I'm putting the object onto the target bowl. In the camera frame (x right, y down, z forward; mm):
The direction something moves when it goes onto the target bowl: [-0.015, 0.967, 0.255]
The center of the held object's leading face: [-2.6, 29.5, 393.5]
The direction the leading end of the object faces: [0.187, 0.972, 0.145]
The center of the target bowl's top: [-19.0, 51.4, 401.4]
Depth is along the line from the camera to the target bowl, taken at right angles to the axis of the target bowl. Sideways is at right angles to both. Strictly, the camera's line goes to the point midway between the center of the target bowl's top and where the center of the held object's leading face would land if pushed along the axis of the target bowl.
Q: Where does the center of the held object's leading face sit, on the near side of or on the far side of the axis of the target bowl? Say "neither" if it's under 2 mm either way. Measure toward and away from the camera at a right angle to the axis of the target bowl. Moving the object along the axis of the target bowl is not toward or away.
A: Near side

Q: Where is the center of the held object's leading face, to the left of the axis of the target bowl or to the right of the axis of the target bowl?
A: Right

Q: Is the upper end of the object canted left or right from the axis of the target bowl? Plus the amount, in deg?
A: Left, 11.5°

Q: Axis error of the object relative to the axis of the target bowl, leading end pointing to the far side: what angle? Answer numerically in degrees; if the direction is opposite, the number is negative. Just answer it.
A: -6.6
